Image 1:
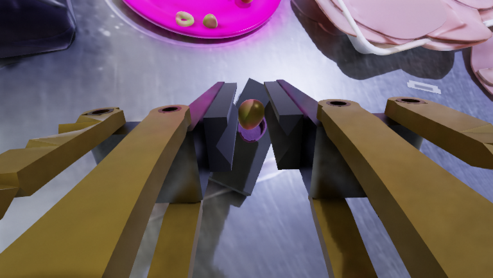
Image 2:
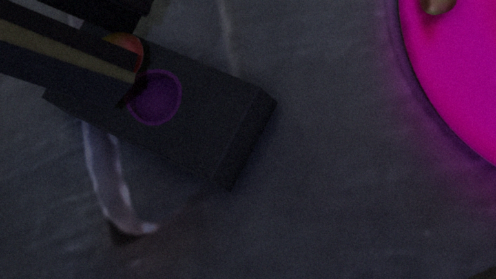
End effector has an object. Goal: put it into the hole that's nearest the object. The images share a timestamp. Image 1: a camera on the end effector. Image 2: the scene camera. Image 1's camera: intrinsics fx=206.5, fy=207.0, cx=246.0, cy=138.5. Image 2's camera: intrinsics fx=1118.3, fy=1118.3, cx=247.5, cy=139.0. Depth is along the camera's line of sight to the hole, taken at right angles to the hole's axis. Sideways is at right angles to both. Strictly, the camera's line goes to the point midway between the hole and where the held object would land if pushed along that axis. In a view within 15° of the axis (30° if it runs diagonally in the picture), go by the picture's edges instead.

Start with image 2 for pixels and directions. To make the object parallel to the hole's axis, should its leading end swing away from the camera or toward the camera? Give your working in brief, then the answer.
If it were straight, the object would be seen about 39° from end-on
It's seen about 47° from end-on
Its back end leans 47 - 39 = 8° away from the camera, so its leading end points toward the camera
Final answer: away
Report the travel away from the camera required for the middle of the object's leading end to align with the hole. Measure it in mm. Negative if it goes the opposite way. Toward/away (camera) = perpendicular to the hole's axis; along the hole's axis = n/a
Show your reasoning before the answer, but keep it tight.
Image 2: leading end at [123, 59], hole at [152, 97]
Image 1: leading end at [250, 115], hole at [252, 127]
Let g be the gap along the axis, d the offset away from image 2's camera, and s the offset downward in image 2
s ≈ -4.7 mm
In image 2 it looks 15.9 mm out along the axis: 0.6 g + 0.8 d + 0.01 s = 15.9
In image 1 it looks 6.0 mm out along the axis: 0.39 g - 0.92 d - 0.08 s = 6.0
Solving: g = 22.2 mm, d = 3.3 mm
Final answer: -3.3
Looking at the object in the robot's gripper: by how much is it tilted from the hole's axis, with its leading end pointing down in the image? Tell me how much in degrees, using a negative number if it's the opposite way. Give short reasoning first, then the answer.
Leading end at [123, 59]
10 mm back along its center line: [104, 48]
If it were straight, that would be at [108, 47]
The difference has a component of 2.6 px down in the image
At about 2.92 px/mm, that's 2.6 / 2.92 = 0.9 mm
Its back end leans asin(0.9 / 10) = 5° that way, so its leading end points up in the image
Final answer: -5
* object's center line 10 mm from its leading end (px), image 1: [253, 111]
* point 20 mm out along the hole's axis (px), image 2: [124, 76]
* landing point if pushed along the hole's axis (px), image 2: [154, 82]
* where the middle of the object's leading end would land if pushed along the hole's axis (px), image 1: [245, 126]
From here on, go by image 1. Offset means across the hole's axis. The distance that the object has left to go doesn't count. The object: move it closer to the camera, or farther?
Farther
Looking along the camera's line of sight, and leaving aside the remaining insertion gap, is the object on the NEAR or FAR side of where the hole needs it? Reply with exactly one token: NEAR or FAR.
NEAR
